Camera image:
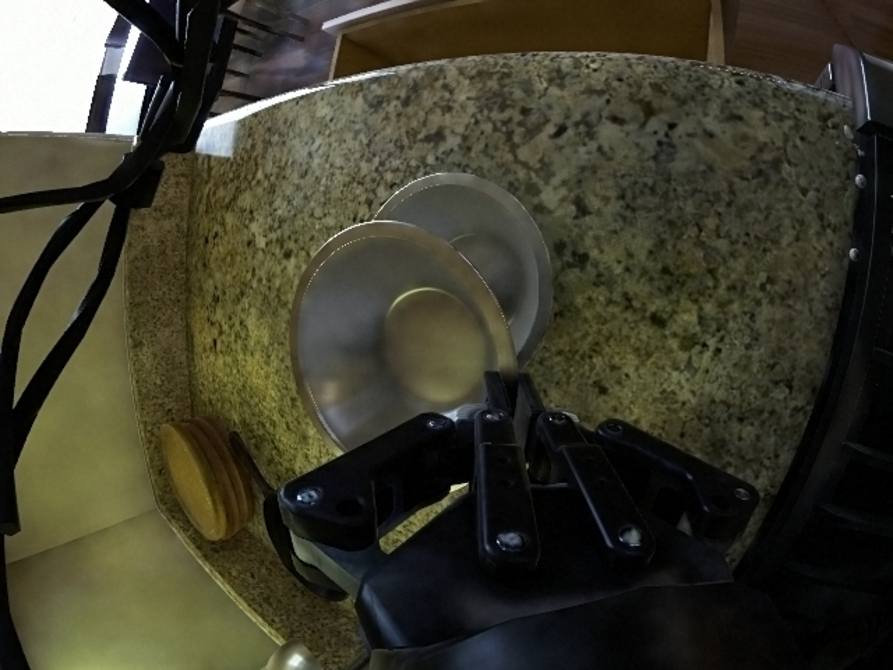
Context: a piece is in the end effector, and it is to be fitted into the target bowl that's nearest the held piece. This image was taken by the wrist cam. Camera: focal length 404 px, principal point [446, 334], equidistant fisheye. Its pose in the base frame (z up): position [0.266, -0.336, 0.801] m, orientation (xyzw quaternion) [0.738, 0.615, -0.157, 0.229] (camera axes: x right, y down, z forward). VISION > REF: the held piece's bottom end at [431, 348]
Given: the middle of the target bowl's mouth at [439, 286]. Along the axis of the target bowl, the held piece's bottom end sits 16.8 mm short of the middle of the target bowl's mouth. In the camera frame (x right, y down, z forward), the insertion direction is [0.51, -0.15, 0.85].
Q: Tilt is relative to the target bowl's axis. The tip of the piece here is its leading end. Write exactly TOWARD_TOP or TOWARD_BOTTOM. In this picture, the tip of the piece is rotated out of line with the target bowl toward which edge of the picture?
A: TOWARD_TOP
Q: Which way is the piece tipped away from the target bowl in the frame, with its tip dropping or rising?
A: rising
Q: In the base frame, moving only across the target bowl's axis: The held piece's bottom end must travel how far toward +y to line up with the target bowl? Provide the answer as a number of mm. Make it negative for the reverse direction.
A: 3
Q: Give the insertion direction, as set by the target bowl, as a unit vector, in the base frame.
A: [0.00, 0.00, -1.00]
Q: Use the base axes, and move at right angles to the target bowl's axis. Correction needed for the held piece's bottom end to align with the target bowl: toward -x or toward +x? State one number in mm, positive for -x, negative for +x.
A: 35
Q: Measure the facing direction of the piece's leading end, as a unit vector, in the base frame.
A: [-0.03, 0.00, -1.00]
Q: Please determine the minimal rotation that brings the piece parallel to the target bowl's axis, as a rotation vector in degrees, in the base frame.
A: [0, -2, 0]
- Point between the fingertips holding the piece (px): [504, 392]
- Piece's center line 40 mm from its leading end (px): [389, 364]
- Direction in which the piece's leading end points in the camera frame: [0.50, -0.17, 0.85]
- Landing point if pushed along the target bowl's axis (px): [446, 343]
